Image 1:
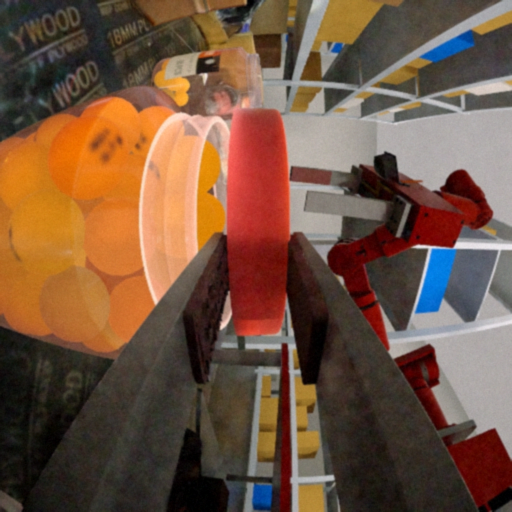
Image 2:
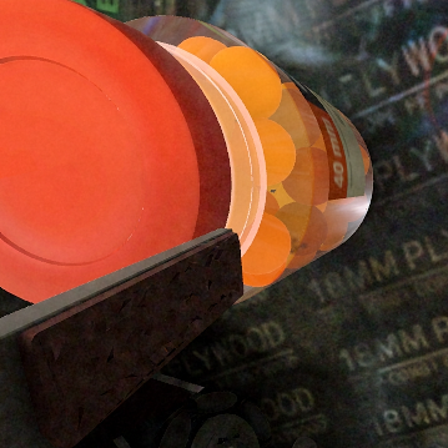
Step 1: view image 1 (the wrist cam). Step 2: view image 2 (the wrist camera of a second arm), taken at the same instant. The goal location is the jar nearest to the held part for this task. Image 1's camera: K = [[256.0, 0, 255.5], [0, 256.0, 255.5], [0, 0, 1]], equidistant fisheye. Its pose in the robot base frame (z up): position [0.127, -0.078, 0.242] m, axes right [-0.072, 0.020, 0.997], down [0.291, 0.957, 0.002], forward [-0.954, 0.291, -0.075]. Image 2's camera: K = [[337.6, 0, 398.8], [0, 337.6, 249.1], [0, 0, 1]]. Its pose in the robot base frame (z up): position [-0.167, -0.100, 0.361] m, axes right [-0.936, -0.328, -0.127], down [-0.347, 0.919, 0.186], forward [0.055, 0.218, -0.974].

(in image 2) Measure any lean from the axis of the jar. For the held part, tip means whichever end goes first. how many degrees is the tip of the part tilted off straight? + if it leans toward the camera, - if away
-4°
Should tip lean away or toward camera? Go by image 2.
toward
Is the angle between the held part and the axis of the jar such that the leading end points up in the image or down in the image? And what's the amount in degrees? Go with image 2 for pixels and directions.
2° up
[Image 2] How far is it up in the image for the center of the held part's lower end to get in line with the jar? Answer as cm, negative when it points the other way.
-0.13
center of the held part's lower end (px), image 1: [239, 221]
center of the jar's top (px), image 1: [226, 222]
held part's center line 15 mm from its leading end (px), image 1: [265, 221]
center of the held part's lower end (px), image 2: [96, 168]
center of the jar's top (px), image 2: [116, 172]
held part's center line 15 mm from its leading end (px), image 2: [62, 168]
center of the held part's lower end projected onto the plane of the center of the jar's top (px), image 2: [112, 169]
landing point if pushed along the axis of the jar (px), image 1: [225, 222]
